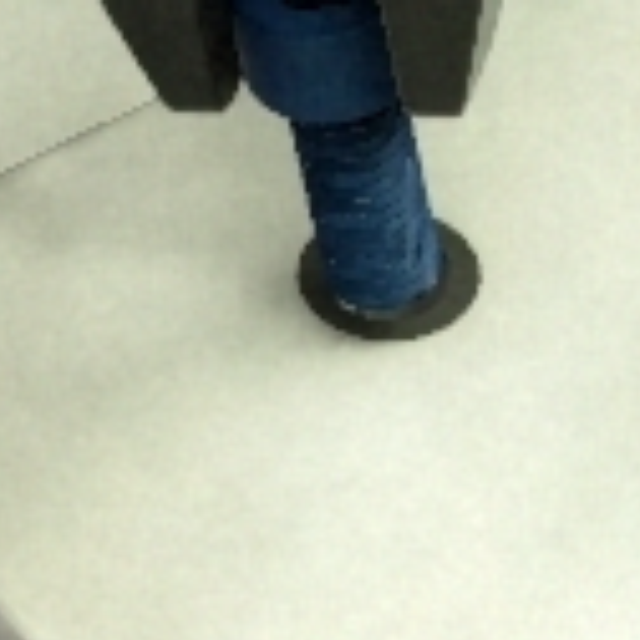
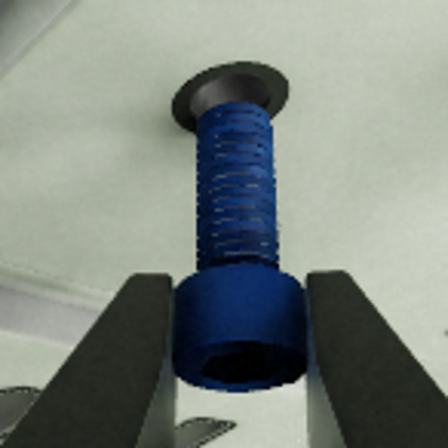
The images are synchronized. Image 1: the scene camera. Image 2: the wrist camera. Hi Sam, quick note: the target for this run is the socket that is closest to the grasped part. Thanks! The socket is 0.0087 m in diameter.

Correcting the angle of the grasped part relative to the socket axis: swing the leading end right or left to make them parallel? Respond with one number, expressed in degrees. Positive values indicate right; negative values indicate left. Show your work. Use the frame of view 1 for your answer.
Leading end at (384, 273)
20 mm back along its center line: (337, 64)
If it were straight, that would be at (391, 67)
The difference has a component of 53.2 px left
At about 14.91 px/mm, that's 53.2 / 14.91 = 3.6 mm
Its rear end leans asin(3.6 / 20) = 10° that way, so its leading end points right
=> -10
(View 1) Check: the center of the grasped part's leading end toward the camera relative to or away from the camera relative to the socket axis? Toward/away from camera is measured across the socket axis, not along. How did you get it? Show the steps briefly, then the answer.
View 1: leading end at (384, 273), socket at (388, 274)
View 2: leading end at (234, 124), socket at (231, 101)
Let g be the gap along the axis, d the offset away from view 1's camera, and s the offset to the right in view 1
s ≈ -0.3 mm
In view 1 it looks 0.0 mm out along the axis: 0.69 g + 0.72 d = 0.0
In view 2 it looks 2.5 mm out along the axis: 0.8 g - 0.6 d - 0.02 s = 2.5
Solving: g = 1.8 mm, d = -1.7 mm
=> Toward
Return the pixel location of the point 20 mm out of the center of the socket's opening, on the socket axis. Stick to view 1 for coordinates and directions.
(395, 68)
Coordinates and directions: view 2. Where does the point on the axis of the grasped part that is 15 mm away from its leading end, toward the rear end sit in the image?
(237, 246)
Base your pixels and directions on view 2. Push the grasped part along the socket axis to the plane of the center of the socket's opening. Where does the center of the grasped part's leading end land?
(231, 111)
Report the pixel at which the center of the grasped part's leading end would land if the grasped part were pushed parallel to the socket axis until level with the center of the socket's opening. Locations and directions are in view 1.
(383, 292)
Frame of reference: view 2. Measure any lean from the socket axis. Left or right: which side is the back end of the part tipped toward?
Left
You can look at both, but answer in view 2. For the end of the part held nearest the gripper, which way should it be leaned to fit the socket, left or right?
right
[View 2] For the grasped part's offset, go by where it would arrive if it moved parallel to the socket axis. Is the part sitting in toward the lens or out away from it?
out
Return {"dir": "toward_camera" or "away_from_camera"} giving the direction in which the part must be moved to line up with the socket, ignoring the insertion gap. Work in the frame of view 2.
{"dir": "toward_camera"}
